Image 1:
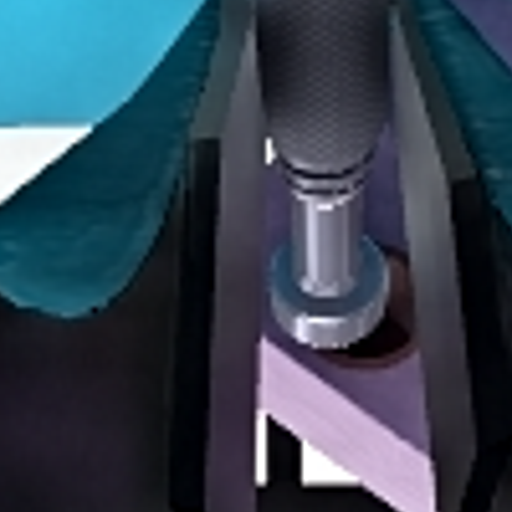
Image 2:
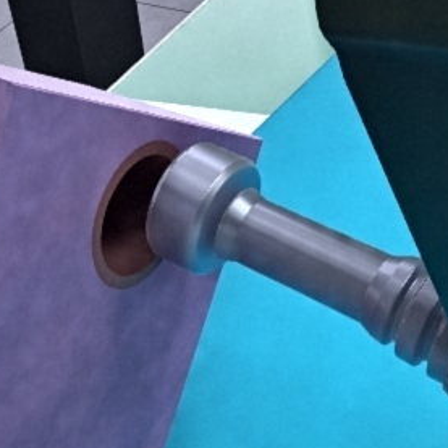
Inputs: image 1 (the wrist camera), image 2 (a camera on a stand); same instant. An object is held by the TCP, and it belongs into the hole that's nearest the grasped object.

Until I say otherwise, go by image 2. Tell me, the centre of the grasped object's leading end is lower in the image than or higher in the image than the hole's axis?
higher

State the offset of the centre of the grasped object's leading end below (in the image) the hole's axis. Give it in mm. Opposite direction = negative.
-4.3

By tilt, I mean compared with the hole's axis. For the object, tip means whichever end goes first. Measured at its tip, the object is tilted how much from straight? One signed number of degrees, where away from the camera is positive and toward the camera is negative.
-5°

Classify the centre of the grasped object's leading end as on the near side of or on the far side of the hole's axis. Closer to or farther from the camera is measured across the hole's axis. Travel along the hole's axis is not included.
far side

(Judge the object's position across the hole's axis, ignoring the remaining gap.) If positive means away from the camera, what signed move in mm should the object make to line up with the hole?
-3.7 mm
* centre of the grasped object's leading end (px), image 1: (328, 300)
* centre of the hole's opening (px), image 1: (365, 304)
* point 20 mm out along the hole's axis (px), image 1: (368, 246)
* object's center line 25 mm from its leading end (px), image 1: (326, 205)
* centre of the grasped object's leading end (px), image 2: (179, 197)
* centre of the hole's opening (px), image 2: (141, 216)
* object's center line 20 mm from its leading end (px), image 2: (302, 254)
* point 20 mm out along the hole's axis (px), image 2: (262, 262)
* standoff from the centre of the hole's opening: 2.5 mm
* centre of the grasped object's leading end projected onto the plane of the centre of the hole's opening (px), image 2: (165, 192)
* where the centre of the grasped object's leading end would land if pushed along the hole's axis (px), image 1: (328, 307)
